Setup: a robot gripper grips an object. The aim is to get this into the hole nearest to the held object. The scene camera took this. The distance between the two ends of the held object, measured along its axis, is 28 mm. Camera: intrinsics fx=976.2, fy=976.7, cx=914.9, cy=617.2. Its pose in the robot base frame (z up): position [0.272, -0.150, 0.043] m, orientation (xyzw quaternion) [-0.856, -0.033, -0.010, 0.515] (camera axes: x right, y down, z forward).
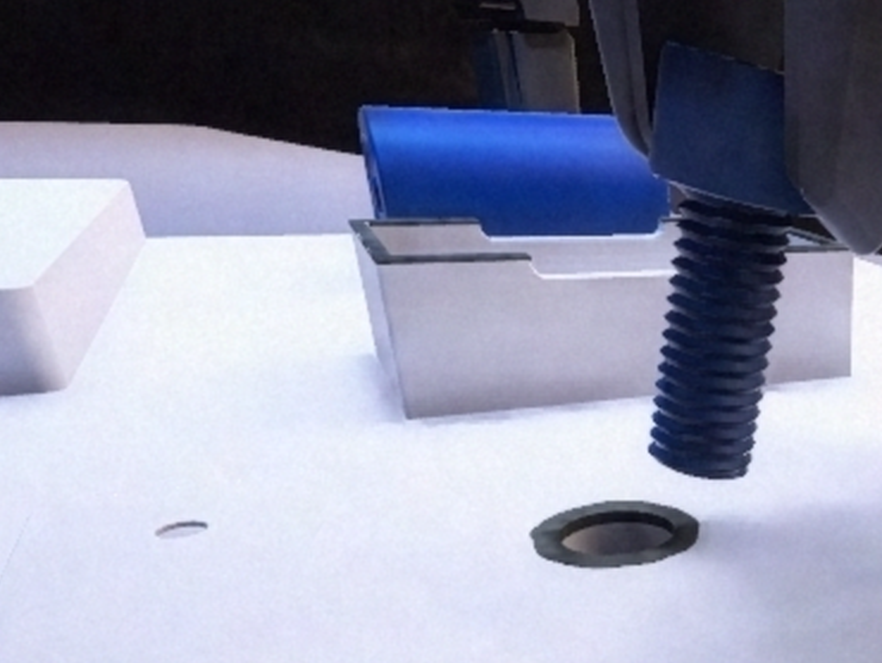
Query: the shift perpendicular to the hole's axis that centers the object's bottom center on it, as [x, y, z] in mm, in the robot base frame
[-6.3, -2.2, 0.0]
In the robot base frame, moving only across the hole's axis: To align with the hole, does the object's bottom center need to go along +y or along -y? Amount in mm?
-y, 2.2 mm
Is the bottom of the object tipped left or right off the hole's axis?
left
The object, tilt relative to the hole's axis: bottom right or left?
left
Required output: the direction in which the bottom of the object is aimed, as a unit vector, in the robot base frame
[-0.19, -0.03, -0.98]
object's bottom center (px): (699, 461)
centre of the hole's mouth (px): (617, 531)
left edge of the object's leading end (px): (646, 454)
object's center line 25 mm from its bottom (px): (751, 116)
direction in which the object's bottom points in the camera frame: [-0.24, 0.87, 0.43]
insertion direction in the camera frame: [-0.05, 0.88, 0.47]
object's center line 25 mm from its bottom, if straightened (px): (679, 105)
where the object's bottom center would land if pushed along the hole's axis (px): (702, 526)
